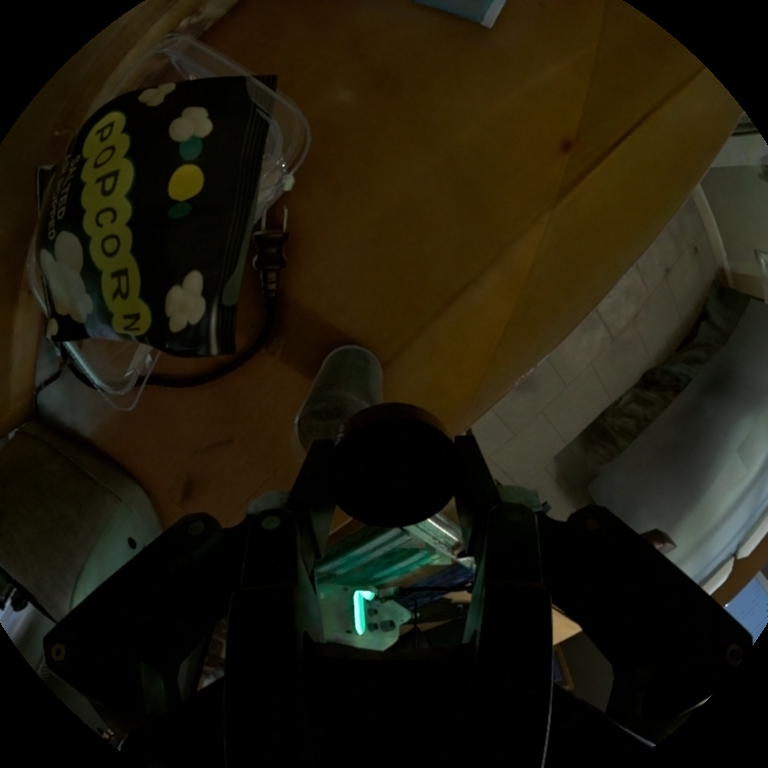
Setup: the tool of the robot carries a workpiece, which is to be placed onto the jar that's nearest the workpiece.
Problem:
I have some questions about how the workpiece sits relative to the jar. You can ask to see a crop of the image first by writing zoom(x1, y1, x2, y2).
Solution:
zoom(200, 250, 550, 600)
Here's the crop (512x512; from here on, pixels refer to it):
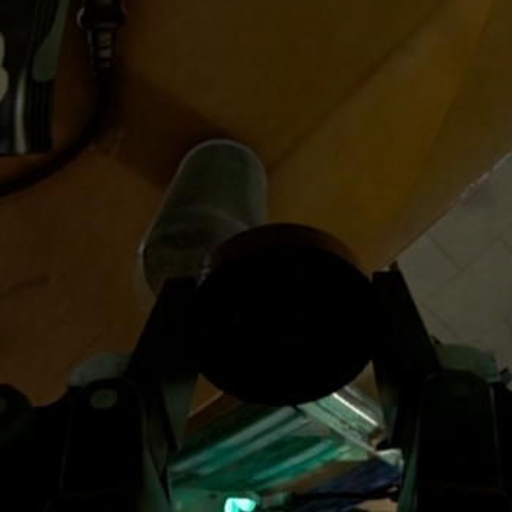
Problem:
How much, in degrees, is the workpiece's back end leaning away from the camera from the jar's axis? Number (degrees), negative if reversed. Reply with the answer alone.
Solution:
-4
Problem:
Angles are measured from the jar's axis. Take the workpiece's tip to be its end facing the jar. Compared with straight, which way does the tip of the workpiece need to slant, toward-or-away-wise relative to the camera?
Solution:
Toward the camera
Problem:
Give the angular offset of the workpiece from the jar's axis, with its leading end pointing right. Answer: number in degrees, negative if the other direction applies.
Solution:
-1
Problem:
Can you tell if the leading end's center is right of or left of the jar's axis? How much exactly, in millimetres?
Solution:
22.8 mm right
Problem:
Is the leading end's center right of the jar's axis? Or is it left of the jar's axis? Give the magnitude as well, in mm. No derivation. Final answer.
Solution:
22.8 mm right
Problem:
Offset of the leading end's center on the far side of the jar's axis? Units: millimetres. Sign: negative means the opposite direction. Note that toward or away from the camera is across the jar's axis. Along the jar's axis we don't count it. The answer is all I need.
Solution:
-11.6
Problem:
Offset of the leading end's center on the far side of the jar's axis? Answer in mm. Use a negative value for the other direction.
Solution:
-11.6
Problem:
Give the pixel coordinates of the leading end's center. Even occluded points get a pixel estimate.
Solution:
(281, 306)
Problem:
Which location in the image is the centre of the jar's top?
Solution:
(200, 273)
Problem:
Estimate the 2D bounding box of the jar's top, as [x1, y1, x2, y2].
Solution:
[143, 220, 259, 319]
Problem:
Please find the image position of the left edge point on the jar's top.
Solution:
(142, 266)
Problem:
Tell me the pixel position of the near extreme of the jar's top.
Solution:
(203, 220)
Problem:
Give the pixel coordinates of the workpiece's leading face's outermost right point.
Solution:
(368, 311)
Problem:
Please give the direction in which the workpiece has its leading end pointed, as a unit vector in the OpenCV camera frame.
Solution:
[-0.04, -0.31, 0.95]
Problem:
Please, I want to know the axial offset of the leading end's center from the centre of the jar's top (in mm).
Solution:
29.1
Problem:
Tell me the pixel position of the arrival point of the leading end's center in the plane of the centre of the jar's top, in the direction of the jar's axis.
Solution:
(278, 248)
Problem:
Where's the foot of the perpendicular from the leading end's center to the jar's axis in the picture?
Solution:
(187, 333)
